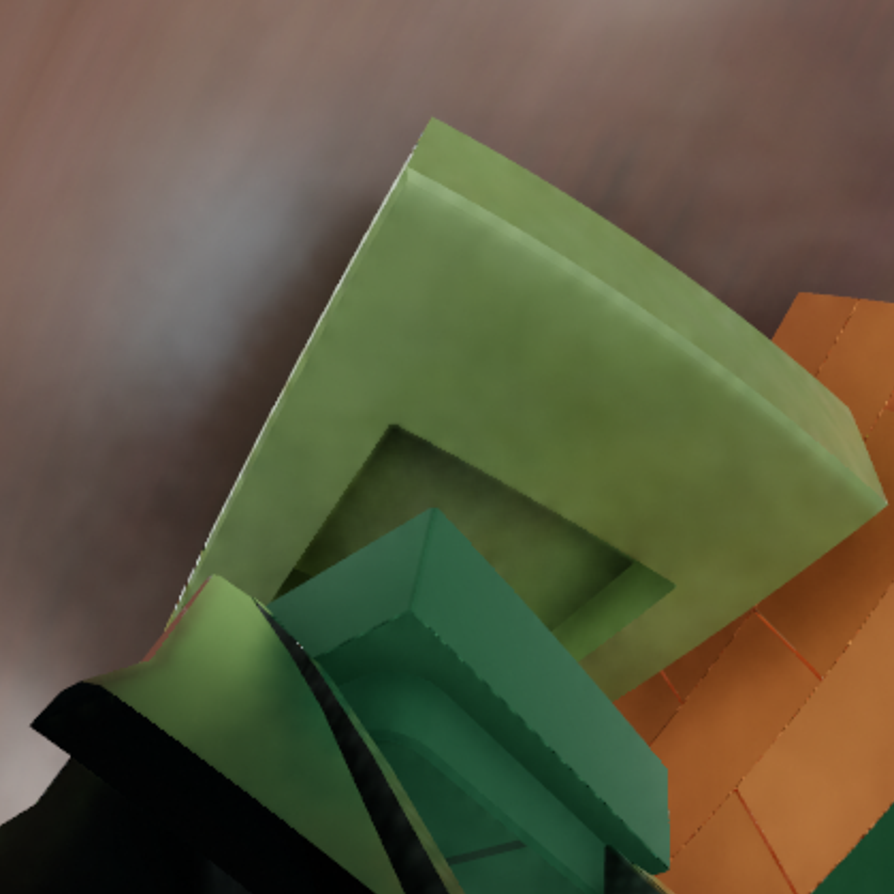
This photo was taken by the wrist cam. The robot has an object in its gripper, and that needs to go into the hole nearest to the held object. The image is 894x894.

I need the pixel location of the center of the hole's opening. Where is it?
[456, 599]

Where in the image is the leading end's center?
[407, 724]

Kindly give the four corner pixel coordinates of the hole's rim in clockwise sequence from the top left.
[391, 422], [678, 585], [497, 720], [263, 611]

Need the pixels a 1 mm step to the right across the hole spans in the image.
9.0

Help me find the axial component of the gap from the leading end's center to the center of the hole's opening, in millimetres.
24 mm

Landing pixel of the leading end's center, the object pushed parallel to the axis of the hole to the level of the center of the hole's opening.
[448, 519]

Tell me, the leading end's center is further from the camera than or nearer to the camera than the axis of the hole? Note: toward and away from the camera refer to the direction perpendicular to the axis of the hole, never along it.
Nearer

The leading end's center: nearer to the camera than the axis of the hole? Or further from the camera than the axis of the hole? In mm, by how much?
Nearer, 12 mm

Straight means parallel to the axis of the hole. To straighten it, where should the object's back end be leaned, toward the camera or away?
It should be leaned away from the camera.

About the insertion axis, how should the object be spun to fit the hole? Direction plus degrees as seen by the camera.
CCW 20°

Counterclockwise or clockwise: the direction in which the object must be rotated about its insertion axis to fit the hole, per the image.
counterclockwise

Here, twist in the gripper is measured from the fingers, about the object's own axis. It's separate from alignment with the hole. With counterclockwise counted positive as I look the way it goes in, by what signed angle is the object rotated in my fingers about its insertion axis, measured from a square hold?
-9°

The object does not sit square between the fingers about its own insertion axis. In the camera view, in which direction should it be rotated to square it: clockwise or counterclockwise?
Counterclockwise

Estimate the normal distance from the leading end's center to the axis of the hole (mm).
12 mm
